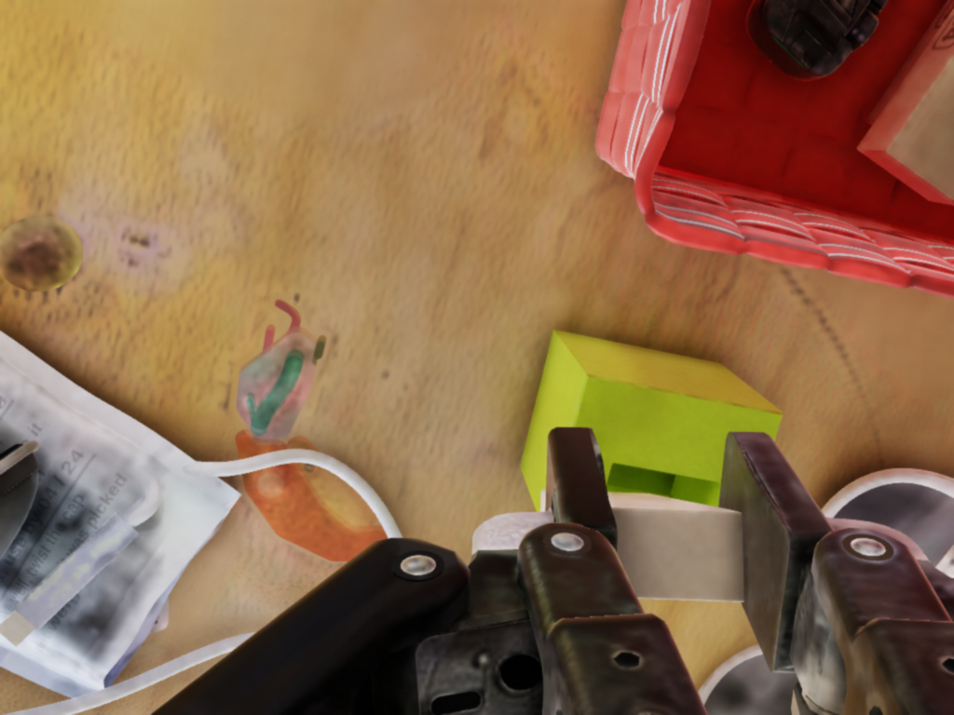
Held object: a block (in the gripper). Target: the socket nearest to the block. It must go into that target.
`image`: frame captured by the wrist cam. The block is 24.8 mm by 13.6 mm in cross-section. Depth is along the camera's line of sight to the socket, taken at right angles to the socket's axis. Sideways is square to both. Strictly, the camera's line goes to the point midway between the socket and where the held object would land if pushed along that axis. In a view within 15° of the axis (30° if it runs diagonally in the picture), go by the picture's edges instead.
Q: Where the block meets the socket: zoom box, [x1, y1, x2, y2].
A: [350, 265, 800, 715]
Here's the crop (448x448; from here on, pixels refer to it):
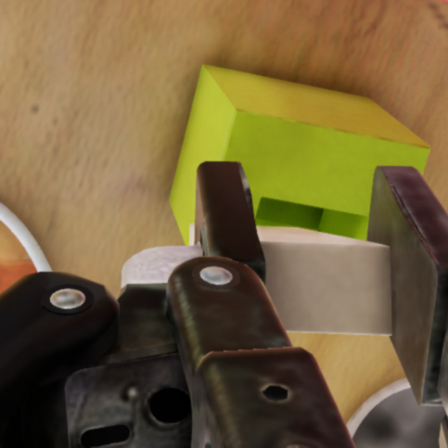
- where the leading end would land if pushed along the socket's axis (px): [237, 245]
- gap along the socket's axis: 0.0058 m
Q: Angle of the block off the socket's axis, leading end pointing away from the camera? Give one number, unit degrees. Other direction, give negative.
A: 18
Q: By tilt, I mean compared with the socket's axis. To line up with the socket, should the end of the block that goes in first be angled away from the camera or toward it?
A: toward
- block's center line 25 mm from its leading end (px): [261, 263]
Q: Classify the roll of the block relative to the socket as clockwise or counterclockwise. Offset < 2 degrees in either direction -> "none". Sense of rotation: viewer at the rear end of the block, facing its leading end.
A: counterclockwise
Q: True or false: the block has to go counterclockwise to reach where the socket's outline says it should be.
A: False.
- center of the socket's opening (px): [306, 236]
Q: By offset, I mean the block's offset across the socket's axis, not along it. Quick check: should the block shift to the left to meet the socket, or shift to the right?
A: It should shift to the right.
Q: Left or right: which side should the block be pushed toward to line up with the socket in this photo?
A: right
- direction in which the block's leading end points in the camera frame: [-0.04, 0.09, 0.99]
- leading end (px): [242, 255]
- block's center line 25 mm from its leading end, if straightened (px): [267, 304]
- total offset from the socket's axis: 0.0163 m
